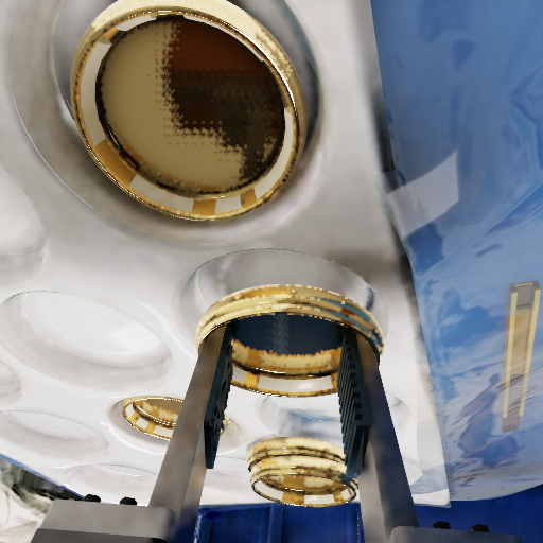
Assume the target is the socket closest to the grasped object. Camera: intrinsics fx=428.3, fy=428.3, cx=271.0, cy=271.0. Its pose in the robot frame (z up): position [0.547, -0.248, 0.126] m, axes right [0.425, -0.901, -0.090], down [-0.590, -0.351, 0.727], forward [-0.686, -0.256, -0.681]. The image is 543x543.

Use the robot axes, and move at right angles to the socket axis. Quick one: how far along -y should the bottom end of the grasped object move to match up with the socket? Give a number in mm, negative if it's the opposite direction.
0.7
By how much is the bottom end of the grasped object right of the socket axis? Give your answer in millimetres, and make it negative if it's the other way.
3.6
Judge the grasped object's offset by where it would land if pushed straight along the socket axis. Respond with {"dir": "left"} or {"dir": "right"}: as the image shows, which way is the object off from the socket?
{"dir": "right"}
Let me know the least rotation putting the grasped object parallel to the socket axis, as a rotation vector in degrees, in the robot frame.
[-3, 3, 0]
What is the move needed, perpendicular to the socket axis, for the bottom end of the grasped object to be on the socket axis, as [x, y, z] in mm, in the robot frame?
[-10.4, -0.7, 0.0]
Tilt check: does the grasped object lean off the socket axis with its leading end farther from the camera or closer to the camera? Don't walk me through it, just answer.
Closer
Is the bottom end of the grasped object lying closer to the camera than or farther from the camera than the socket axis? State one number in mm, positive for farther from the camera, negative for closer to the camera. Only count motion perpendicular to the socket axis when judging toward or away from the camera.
-9.8
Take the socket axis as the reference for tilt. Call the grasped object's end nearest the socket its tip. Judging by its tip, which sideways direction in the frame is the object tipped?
Left
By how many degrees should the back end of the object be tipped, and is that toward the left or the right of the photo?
2°, toward the left.
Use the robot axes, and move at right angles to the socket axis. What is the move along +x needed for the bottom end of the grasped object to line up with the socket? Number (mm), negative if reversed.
-10.4
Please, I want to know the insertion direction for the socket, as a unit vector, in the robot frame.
[0.00, 0.00, -1.00]
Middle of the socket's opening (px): (280, 326)
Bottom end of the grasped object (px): (289, 335)
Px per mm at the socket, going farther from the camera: 1.5
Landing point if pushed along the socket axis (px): (290, 312)
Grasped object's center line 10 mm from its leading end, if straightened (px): (287, 358)
